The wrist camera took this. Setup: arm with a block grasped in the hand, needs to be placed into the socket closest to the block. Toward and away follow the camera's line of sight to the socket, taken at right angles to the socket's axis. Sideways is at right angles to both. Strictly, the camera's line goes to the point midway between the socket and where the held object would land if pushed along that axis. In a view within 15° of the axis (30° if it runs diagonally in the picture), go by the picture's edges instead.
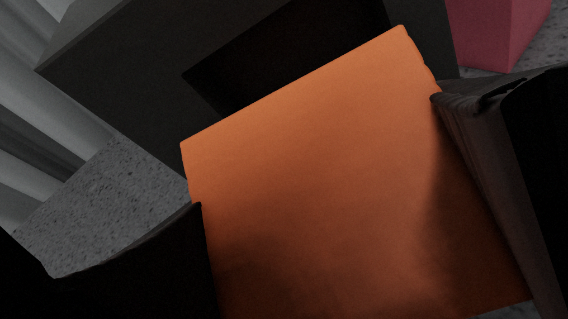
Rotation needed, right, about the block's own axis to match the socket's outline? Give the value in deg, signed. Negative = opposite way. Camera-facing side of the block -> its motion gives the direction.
-1
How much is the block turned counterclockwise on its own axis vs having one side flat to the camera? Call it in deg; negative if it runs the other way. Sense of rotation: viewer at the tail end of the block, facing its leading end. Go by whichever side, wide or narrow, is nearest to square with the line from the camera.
10
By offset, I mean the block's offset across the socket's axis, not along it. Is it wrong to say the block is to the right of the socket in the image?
Yes
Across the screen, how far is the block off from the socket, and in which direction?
3 mm to the left
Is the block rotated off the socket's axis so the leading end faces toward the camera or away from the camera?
toward
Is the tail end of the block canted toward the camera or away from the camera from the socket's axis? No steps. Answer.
away
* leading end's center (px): (317, 129)
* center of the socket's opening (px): (311, 89)
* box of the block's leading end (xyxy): [176, 20, 418, 185]
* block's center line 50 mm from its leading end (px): (379, 288)
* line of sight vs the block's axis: 64°
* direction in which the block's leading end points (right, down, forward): [-0.29, -0.87, 0.38]
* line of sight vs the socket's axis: 38°
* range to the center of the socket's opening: 12.8 cm
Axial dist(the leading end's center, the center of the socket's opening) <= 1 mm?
no
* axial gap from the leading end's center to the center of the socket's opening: 21 mm
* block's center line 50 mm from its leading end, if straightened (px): (372, 276)
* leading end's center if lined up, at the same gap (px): (326, 126)
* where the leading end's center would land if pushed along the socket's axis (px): (303, 91)
